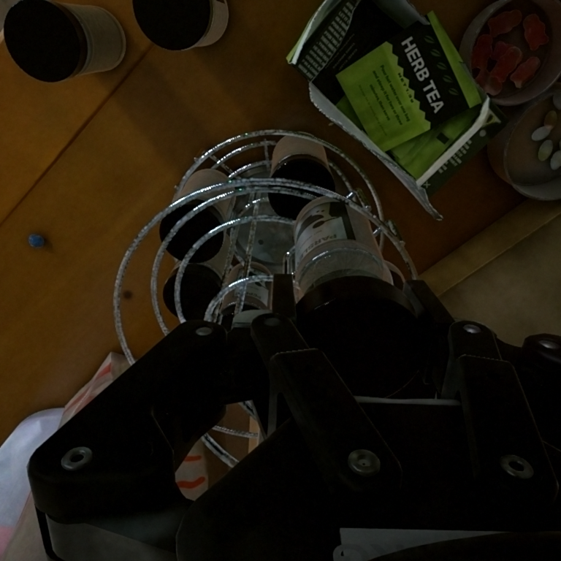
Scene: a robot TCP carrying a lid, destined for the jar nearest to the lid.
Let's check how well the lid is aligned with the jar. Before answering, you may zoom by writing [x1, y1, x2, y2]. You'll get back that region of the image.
[190, 110, 500, 420]
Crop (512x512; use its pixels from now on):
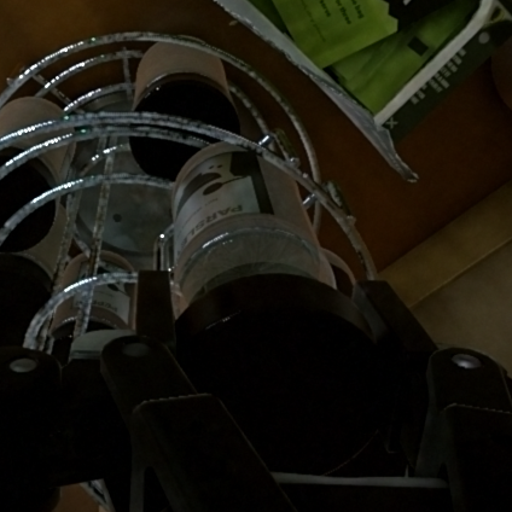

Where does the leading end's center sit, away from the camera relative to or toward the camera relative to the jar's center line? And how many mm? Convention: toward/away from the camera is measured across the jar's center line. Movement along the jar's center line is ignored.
11 mm toward

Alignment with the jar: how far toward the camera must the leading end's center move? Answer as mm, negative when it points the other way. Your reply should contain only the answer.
-11

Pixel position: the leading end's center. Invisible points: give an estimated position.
(267, 365)

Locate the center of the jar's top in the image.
(254, 303)

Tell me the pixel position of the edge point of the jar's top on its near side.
(240, 230)

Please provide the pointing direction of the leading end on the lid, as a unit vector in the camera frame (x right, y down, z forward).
[0.02, -0.49, 0.87]

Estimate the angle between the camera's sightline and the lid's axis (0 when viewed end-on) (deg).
37

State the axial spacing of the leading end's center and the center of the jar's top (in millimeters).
45

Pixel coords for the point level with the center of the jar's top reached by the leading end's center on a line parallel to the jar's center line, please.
(247, 266)

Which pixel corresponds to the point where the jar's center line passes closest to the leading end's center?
(275, 408)

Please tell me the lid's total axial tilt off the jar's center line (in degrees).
1
